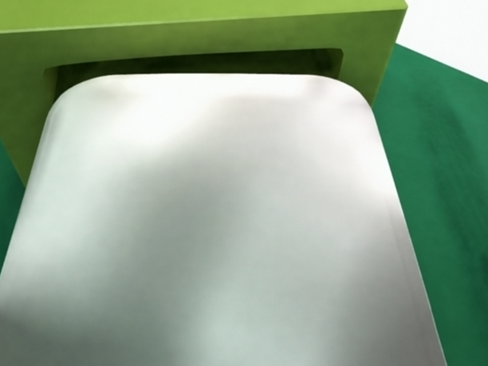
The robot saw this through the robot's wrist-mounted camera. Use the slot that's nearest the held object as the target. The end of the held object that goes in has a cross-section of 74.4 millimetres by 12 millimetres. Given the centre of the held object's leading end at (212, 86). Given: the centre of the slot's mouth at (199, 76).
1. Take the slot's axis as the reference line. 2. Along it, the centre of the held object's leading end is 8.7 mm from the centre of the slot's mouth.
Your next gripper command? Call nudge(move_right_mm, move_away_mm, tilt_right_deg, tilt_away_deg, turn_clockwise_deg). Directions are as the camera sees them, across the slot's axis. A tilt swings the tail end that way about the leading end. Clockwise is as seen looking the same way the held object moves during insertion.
nudge(-3.1, 4.8, 6, 1, 0)
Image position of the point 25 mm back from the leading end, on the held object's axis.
(213, 170)
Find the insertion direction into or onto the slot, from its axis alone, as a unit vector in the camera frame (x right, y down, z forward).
[-0.14, -0.73, 0.67]
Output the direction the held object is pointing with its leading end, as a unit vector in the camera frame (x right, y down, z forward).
[-0.05, -0.73, 0.69]
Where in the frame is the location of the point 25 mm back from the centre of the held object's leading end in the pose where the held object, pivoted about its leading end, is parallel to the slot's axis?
(224, 169)
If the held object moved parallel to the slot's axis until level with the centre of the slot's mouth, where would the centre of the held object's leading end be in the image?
(208, 62)
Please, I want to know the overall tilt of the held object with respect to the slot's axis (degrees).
6°
